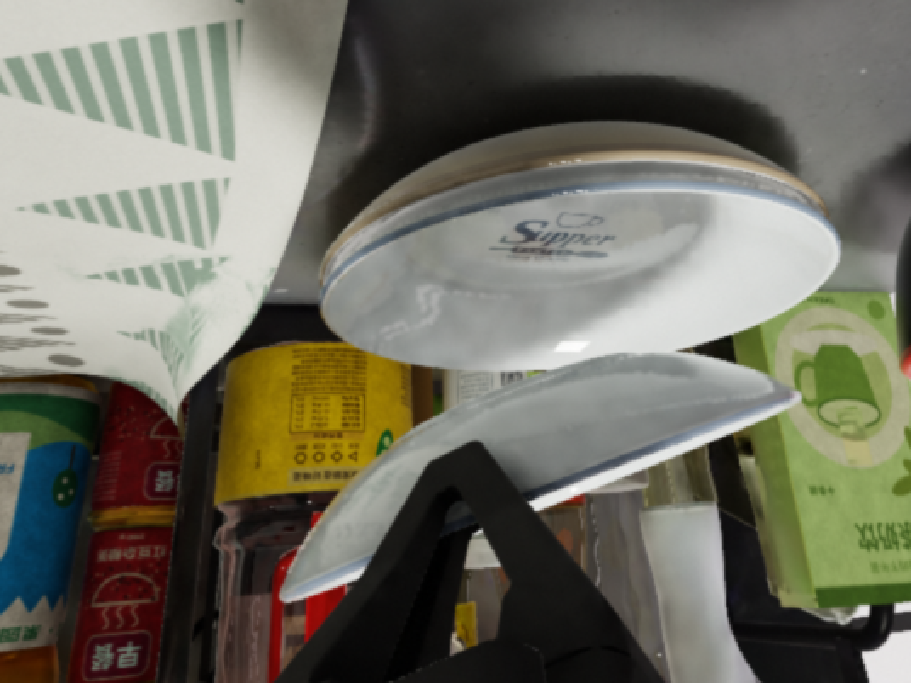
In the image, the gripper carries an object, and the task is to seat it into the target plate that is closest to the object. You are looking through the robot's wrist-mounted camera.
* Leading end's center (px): [516, 406]
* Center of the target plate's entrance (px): [575, 306]
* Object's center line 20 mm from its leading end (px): [537, 465]
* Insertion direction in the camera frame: [-0.08, -0.89, 0.45]
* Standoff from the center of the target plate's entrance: 41.5 mm
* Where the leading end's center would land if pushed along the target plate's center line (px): [506, 290]
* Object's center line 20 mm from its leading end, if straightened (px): [522, 468]
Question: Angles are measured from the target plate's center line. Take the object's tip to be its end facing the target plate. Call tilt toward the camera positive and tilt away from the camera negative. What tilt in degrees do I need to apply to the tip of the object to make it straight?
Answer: -4°
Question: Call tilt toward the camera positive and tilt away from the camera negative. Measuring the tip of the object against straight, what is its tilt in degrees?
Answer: +4°
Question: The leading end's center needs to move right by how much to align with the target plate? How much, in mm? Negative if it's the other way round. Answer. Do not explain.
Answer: +25.2
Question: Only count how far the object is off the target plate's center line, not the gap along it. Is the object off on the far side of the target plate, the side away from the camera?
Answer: No
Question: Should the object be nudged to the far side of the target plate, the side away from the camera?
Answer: Yes
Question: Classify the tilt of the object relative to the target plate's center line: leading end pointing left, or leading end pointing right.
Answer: Left
